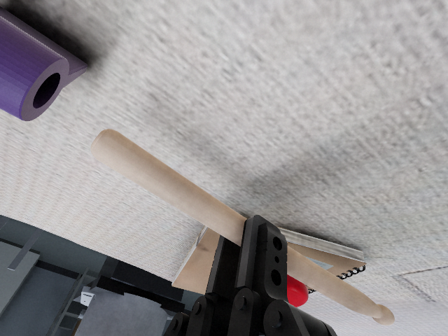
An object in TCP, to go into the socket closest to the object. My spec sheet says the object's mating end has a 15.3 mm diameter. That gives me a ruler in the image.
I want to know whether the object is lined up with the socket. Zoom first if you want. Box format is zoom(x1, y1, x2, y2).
zoom(0, 20, 250, 270)
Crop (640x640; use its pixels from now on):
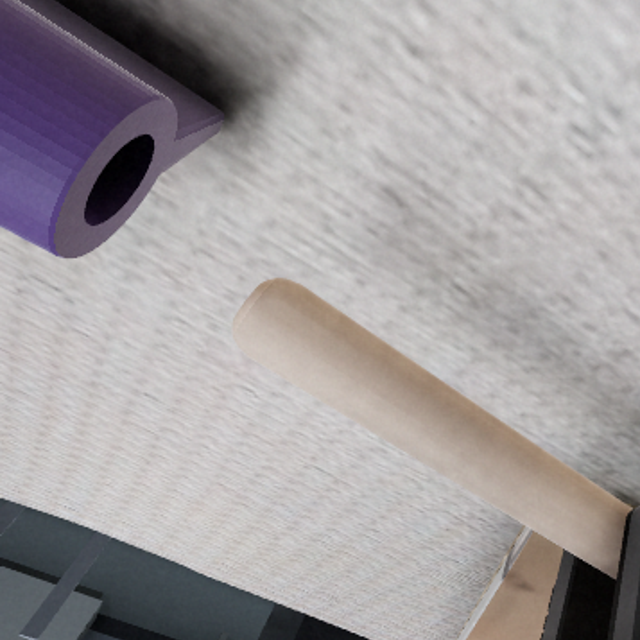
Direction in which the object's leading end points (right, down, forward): [-0.76, -0.55, -0.35]
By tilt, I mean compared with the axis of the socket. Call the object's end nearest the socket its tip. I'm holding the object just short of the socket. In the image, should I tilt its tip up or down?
Down
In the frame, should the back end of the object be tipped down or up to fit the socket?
up
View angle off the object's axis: 84°
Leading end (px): x=247, y=302
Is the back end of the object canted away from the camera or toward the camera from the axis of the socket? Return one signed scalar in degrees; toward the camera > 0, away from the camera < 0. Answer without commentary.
1
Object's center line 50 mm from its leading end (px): x=489, y=453
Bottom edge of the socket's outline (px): x=89, y=225
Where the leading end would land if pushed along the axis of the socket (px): x=95, y=217
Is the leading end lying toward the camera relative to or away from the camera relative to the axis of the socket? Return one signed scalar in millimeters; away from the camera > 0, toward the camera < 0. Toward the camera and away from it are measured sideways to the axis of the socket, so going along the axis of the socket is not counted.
0
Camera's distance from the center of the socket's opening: 12.1 cm
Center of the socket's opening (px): x=120, y=180
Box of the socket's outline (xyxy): [84, 134, 154, 225]
